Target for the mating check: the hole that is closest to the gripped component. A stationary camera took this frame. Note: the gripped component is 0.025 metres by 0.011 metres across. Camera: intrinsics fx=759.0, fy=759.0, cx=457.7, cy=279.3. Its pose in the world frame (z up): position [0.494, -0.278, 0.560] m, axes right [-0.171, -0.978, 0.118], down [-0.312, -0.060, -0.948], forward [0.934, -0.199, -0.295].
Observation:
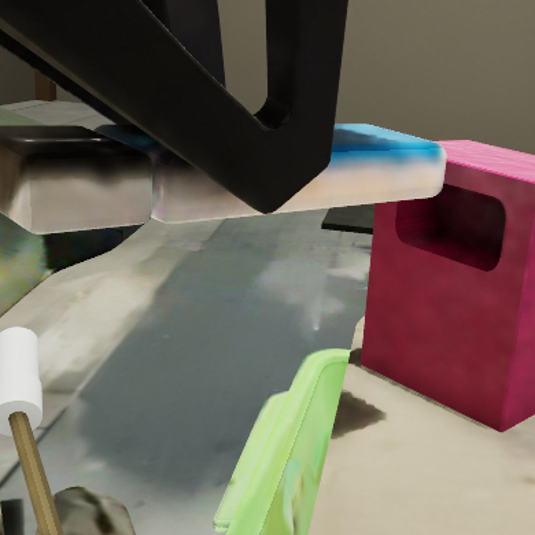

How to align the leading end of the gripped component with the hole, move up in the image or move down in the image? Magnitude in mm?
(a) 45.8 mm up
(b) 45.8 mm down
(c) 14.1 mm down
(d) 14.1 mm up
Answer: c
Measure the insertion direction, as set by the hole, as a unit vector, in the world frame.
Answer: [0.67, -0.74, 0.00]
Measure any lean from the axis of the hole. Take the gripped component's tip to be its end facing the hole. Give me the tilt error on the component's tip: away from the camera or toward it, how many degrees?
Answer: Toward the camera, 3.5°
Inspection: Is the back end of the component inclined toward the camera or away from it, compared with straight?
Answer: The back end is inclined 3.5° away from the camera.
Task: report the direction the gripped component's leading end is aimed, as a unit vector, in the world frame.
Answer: [0.62, -0.79, 0.00]
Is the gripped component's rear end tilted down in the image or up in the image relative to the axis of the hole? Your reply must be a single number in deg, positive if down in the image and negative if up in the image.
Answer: -0.8
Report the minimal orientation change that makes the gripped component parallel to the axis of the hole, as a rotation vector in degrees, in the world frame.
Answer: [0, 0, 4]
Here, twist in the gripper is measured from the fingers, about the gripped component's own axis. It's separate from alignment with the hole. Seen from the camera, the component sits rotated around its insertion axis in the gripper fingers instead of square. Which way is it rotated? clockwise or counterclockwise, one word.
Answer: counterclockwise
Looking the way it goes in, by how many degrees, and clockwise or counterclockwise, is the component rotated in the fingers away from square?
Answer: It's rotated 7.6° counterclockwise away from square.
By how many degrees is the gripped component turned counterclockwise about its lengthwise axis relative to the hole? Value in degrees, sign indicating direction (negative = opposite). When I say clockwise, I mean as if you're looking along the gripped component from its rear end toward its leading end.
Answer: -0.6
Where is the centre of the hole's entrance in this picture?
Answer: (447, 221)
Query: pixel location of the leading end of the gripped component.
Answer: (406, 159)
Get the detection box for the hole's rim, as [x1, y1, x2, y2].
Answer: [393, 171, 508, 275]
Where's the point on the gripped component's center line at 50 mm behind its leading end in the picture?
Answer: (181, 169)
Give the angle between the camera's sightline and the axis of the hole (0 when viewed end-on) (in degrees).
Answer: 39.3 deg
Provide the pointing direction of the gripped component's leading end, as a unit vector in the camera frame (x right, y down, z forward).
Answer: [0.66, -0.15, 0.73]
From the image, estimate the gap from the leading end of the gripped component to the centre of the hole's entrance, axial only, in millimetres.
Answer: 11.3 mm
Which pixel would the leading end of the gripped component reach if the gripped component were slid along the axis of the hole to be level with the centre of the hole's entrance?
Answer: (441, 157)
